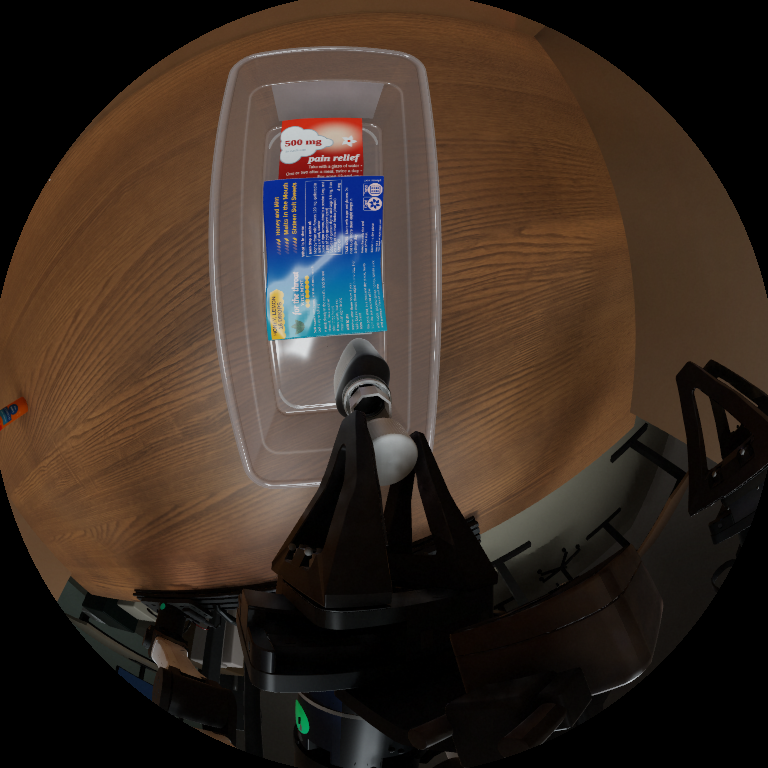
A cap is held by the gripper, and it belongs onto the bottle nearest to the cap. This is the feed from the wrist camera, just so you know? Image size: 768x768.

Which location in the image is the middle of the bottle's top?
[371, 412]
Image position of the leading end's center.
[378, 444]
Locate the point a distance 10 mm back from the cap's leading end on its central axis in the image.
[385, 455]
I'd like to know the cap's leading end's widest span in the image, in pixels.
59
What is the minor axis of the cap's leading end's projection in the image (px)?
48
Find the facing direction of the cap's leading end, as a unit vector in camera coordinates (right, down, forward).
[-0.32, -0.32, 0.89]
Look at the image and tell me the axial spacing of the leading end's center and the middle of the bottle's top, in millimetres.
23.5
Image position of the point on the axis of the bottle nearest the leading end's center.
[379, 433]
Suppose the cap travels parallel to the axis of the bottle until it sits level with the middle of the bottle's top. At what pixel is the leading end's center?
[371, 422]
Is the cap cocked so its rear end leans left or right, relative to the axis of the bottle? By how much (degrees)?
6.5 degrees right
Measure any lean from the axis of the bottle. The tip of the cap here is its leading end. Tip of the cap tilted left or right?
Left
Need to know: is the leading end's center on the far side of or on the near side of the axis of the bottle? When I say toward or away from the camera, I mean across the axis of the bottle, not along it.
far side
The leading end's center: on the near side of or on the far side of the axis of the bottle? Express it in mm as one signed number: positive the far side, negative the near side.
5.8
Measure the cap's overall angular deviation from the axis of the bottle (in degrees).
6.8
